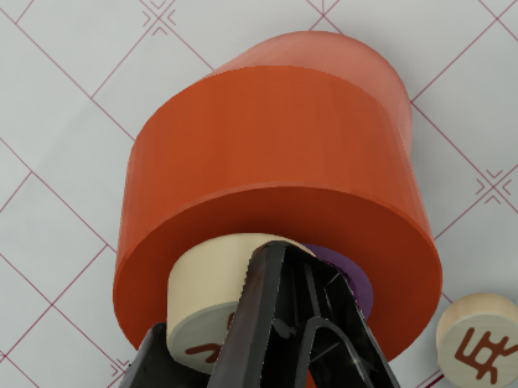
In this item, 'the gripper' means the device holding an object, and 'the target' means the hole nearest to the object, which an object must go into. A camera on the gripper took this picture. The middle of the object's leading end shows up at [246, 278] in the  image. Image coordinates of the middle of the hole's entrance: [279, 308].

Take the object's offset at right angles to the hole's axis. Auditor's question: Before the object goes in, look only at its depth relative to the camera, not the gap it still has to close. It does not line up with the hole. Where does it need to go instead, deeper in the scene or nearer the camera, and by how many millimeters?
Deeper in the scene, 11.8 mm

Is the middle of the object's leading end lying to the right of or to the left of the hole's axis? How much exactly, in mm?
5.0 mm left

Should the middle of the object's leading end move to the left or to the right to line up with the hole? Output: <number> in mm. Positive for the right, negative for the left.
5.0

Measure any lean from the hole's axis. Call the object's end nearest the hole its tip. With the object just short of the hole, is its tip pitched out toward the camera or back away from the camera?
Out toward the camera

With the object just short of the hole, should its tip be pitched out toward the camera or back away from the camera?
Back away from the camera
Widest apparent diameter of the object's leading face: 156 px
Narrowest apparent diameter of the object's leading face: 91 px
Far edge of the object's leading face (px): [250, 320]
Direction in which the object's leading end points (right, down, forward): [-0.05, -0.73, 0.68]
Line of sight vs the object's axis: 54°
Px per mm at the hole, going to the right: 5.8
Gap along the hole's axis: 3.2 mm
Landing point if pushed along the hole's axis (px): [246, 264]
